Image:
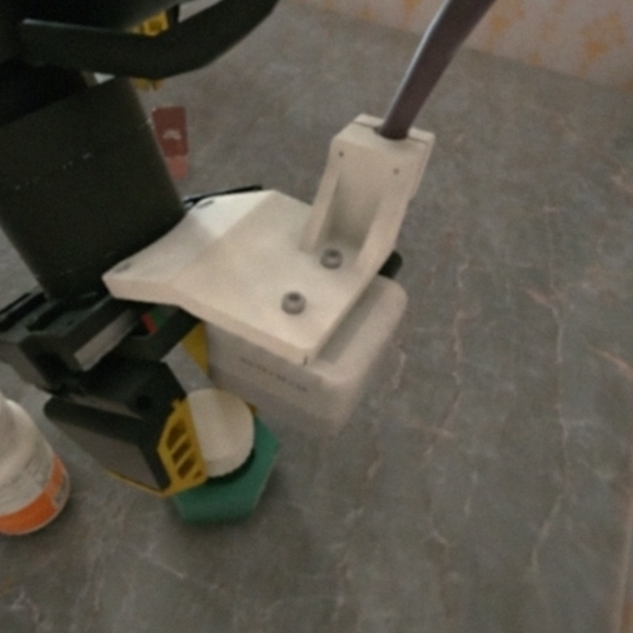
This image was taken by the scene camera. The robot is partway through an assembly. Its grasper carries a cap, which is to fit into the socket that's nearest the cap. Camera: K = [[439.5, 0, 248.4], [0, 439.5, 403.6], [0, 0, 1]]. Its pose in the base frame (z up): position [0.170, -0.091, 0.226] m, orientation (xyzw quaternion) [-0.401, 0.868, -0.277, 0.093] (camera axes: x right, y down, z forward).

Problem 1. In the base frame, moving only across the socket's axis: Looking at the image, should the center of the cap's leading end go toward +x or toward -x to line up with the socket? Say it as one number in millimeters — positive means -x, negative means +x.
+2
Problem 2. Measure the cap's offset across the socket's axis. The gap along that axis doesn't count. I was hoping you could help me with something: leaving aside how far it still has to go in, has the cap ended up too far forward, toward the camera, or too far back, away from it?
back
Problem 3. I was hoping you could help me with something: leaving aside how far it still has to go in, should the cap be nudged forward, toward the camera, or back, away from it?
forward
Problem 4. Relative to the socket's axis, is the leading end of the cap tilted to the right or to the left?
right
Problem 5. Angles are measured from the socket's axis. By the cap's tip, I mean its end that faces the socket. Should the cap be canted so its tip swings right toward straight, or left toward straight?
Left
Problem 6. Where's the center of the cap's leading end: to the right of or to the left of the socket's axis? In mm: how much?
left, 2 mm
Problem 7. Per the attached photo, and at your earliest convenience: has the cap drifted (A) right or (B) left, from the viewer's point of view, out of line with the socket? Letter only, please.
B
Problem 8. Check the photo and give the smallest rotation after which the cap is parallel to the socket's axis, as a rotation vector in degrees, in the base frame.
[2, -4, 0]
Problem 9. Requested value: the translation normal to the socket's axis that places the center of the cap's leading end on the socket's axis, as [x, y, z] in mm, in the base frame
[-1.9, -0.5, 0.0]
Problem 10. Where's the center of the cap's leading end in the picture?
[211, 438]
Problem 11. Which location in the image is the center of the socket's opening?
[214, 447]
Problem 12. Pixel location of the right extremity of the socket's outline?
[256, 446]
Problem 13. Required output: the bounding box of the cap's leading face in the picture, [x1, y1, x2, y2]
[169, 404, 253, 476]
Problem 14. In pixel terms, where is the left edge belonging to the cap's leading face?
[169, 440]
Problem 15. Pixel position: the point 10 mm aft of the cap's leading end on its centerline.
[210, 427]
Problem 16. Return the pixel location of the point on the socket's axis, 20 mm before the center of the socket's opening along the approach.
[214, 427]
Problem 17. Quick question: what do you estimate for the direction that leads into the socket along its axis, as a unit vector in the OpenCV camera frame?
[-0.06, 0.56, 0.83]
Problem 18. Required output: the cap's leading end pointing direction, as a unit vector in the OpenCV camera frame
[0.00, 0.58, 0.82]
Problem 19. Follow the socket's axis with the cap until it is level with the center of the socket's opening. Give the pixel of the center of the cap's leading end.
[211, 445]
